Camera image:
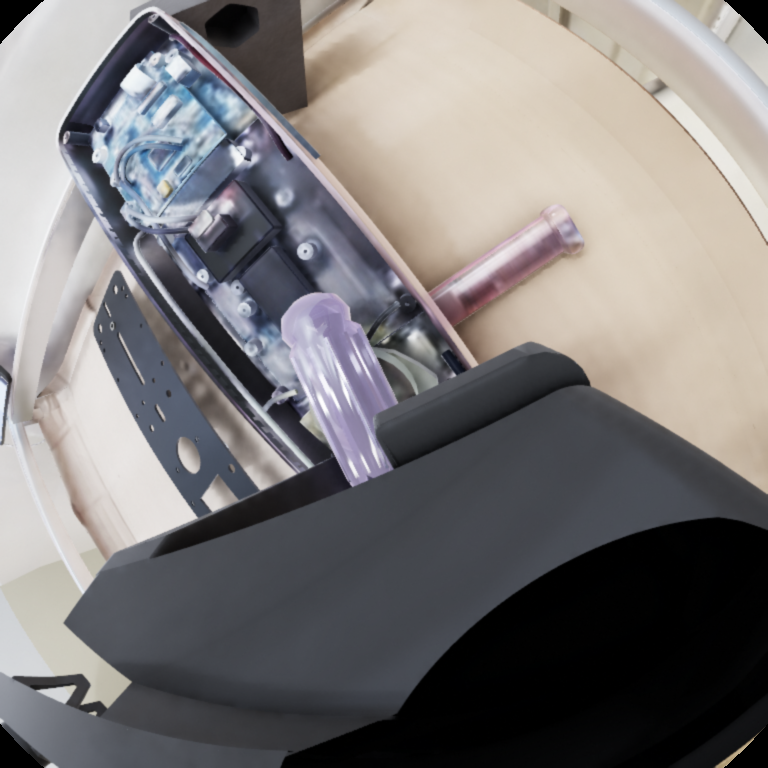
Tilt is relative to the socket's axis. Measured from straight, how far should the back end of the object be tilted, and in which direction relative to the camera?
1.8°, away from the camera

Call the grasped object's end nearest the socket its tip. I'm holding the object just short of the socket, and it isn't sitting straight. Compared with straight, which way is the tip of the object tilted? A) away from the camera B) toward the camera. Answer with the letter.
A

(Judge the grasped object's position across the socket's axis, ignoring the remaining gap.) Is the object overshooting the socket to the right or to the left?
left

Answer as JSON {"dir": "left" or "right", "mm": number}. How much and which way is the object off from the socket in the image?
{"dir": "left", "mm": 17.8}

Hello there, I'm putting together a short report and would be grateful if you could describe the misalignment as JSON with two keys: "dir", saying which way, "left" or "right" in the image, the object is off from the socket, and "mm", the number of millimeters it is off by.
{"dir": "left", "mm": 17.8}

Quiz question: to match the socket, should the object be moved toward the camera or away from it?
Toward it

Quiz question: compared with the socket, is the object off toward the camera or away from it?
Away from it

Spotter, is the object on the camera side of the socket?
No
